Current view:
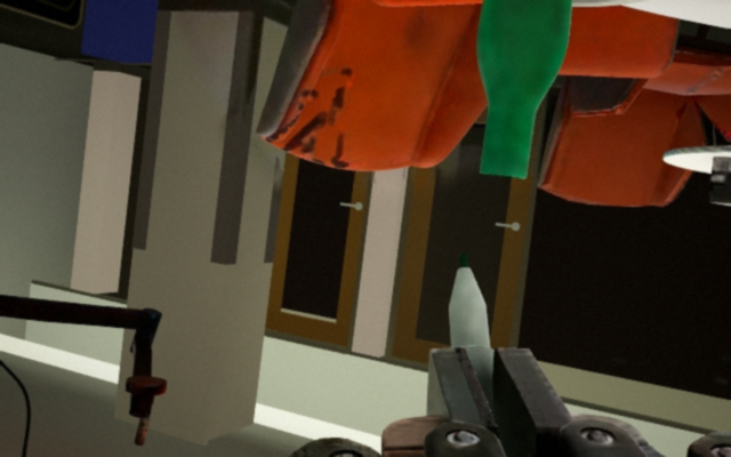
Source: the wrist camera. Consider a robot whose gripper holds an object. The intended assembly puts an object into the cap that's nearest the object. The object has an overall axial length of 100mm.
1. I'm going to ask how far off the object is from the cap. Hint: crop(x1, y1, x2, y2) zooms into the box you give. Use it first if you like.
crop(310, 110, 550, 350)
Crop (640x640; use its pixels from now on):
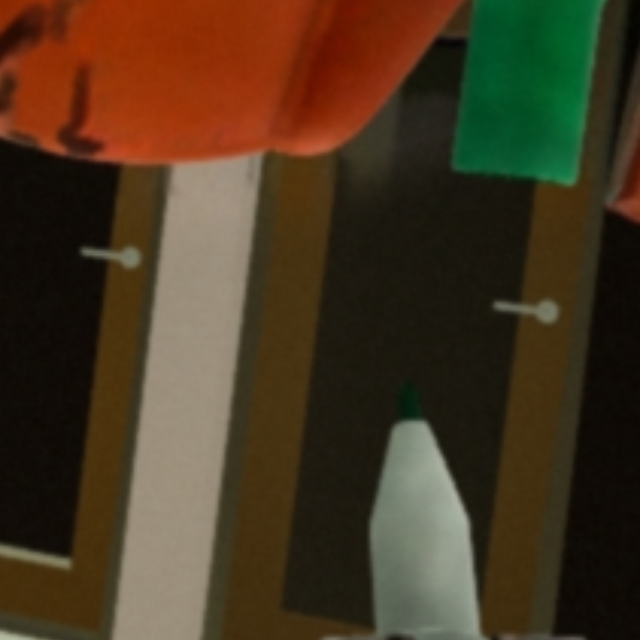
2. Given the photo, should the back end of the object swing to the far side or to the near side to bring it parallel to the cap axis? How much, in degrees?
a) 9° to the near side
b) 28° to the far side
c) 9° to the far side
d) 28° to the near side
b
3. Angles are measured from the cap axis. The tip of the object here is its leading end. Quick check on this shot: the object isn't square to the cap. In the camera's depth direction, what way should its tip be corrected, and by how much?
Toward the camera, 28°
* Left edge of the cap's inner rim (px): (458, 169)
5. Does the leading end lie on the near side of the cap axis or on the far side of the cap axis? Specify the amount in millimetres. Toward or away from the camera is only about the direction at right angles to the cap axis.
Can't tell exactly from this view: somewhere between 11.0 mm to the near side and 15.0 mm to the far side. I'd look again from closer, or from another side.
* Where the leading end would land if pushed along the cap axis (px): (434, 166)
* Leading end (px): (406, 373)
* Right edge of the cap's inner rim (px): (567, 183)
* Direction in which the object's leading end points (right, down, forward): [-0.02, -0.89, 0.45]
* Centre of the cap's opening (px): (513, 176)
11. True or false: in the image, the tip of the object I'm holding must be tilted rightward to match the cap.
True
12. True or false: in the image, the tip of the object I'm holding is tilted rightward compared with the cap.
False
